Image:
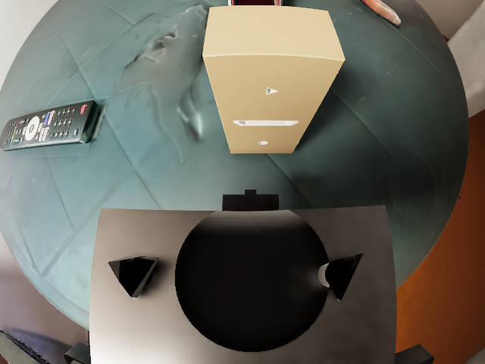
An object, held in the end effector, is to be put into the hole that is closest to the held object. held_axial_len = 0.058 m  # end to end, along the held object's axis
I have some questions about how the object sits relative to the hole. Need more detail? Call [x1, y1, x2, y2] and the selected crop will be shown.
[190, 80, 330, 220]
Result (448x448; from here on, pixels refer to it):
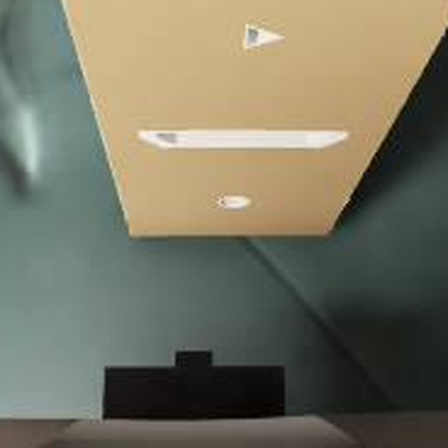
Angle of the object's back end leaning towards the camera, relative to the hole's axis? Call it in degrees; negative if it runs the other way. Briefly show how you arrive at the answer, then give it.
If it were straight, the object would be seen about 82° from end-on
It's seen about 72° from end-on
Its back end leans 82 - 72 = 10° towards the camera, so its leading end points away from the camera
So: 10
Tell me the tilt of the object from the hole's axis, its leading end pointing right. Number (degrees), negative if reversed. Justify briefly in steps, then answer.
Leading end at (194, 352)
10 mm back along its center line: (194, 412)
If it were straight, that would be at (194, 414)
The difference has a component of 0.3 px right
At about 6.25 px/mm, that's 0.3 / 6.25 = 0.0 mm
Its back end leans asin(0.0 / 10) = 0° that way
So: 0
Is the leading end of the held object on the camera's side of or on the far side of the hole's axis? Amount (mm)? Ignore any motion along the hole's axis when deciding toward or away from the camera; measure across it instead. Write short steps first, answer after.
Leading end at (194, 352), hole at (243, 138)
Gap along the axis ≈ 38.3 mm
Pushed straight in, it lands at (192, 138)
Its miss has a component of 1.7 px towards the camera
Scale that way ≈ 2.4 px/mm
Offset = 1.7 / 2.4 = 0.7 mm
So: camera's side, 0.7 mm
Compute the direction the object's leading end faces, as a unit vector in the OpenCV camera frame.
[0.01, -0.94, 0.34]
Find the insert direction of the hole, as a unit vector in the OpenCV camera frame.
[0.00, -0.98, 0.18]
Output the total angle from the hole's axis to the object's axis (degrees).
10 deg
